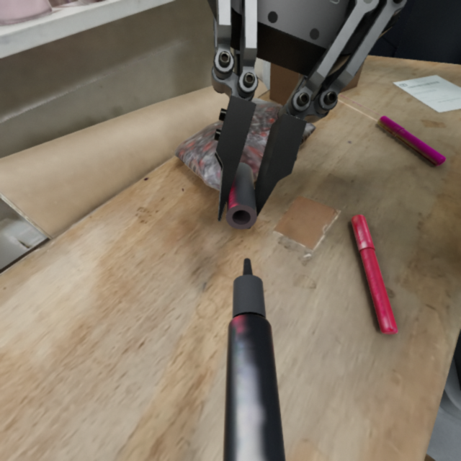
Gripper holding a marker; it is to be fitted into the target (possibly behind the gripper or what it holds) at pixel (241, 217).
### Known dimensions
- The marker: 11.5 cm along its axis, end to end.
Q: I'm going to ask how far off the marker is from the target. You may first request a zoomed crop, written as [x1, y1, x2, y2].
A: [170, 160, 340, 330]
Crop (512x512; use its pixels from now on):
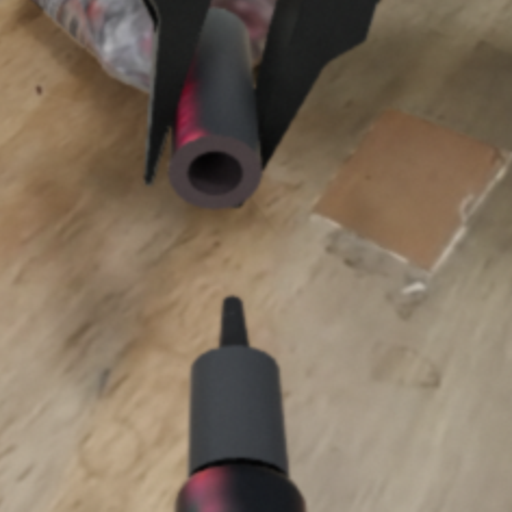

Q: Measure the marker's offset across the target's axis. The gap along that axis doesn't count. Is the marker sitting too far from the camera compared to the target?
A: Yes

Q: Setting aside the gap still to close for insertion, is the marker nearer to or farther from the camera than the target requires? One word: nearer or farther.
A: farther

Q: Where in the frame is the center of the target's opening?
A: (215, 173)

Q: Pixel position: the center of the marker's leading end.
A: (232, 301)

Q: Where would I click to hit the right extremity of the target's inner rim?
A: (243, 173)

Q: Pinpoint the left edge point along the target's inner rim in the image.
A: (187, 174)

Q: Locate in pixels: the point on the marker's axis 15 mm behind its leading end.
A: (235, 390)

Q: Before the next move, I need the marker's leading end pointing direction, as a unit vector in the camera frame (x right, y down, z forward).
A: [0.03, -0.66, 0.75]

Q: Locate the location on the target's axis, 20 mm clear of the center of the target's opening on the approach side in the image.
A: (215, 260)

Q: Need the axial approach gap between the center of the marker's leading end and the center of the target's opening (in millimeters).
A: 23 mm

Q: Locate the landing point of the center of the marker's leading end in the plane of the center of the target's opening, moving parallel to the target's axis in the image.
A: (229, 200)

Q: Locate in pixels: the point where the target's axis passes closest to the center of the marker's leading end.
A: (215, 273)
